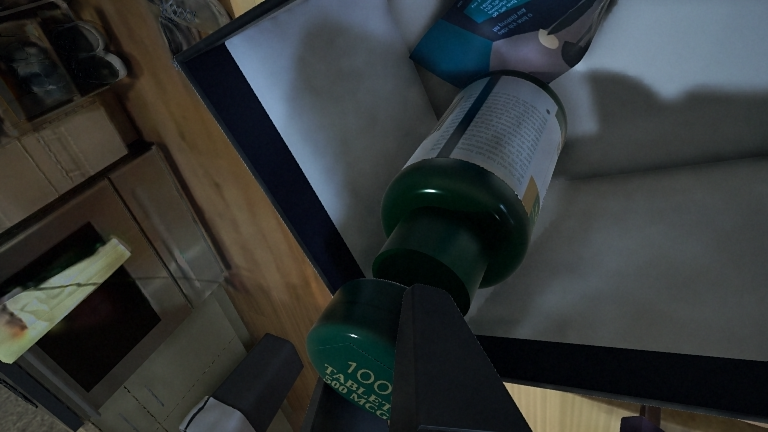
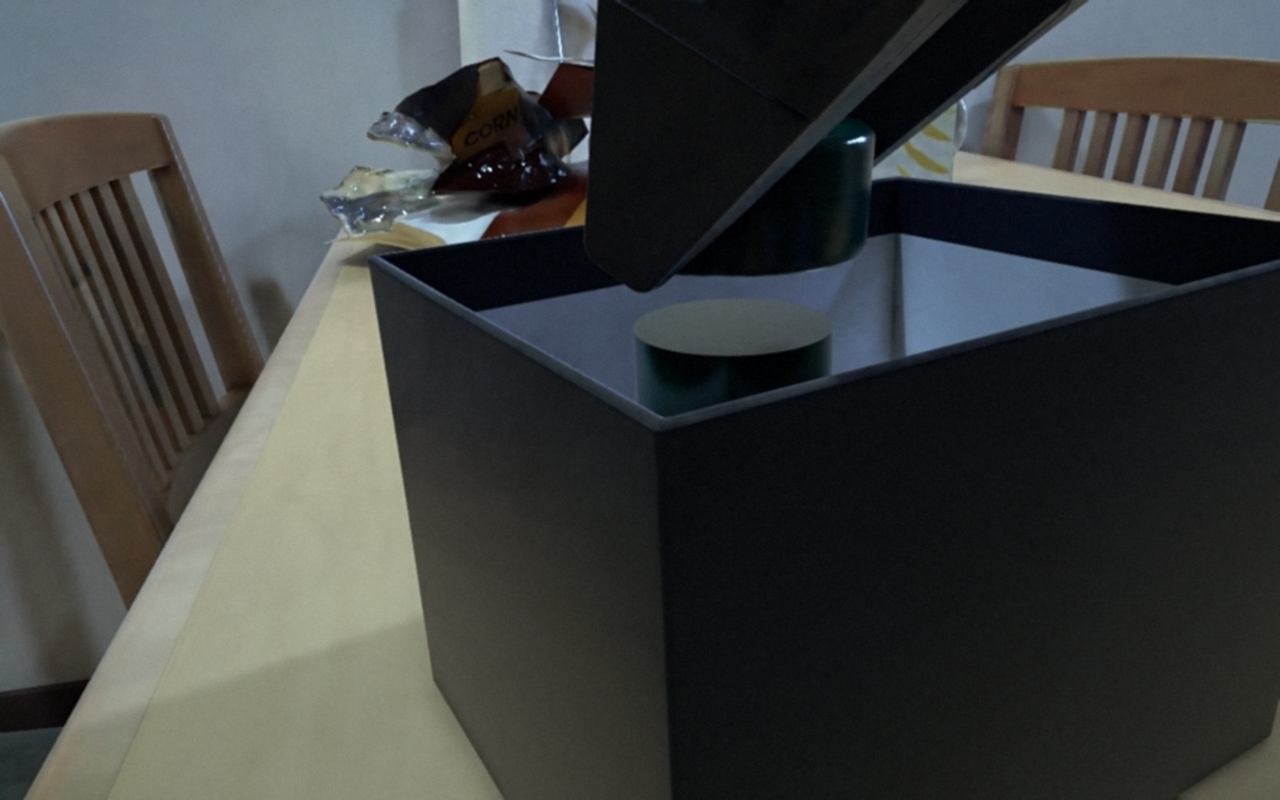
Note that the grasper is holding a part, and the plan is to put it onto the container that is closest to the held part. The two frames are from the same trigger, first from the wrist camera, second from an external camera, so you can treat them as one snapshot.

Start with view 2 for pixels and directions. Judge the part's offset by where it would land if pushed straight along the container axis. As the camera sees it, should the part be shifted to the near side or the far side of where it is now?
the far side
